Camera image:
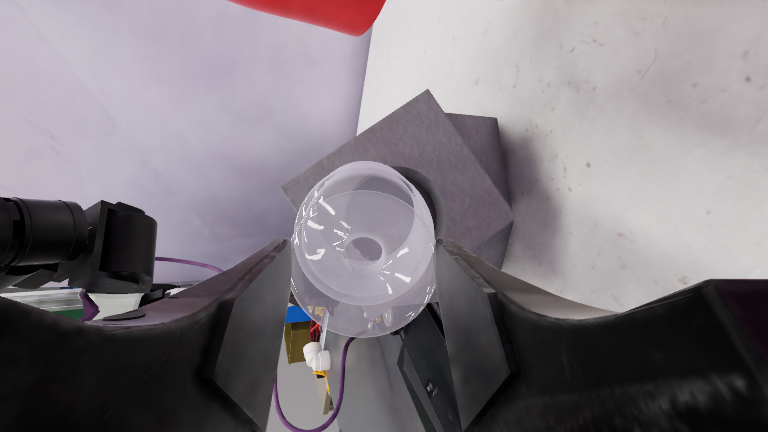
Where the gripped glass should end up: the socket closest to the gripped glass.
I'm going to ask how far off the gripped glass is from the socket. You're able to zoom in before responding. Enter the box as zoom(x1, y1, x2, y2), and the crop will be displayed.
zoom(230, 140, 510, 420)
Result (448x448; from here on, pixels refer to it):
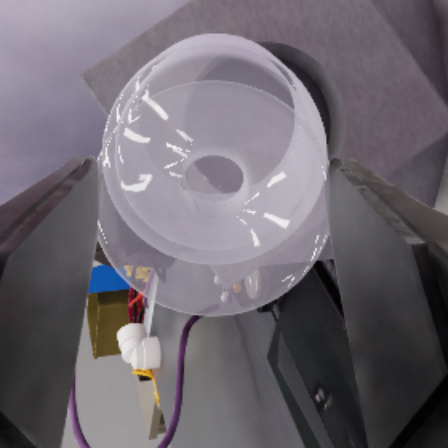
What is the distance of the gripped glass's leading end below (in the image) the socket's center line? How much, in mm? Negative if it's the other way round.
-0.7
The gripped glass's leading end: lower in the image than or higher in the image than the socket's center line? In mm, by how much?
Higher, 0.7 mm
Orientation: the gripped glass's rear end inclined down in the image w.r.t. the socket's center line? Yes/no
Yes
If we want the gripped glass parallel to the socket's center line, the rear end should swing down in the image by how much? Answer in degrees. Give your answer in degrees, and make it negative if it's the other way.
-13
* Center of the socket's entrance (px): [265, 123]
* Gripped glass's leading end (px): [216, 118]
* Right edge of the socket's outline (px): [346, 123]
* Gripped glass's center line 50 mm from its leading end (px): [215, 145]
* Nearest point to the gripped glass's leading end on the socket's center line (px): [272, 120]
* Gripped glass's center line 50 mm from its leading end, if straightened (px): [221, 110]
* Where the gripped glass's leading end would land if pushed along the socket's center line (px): [215, 121]
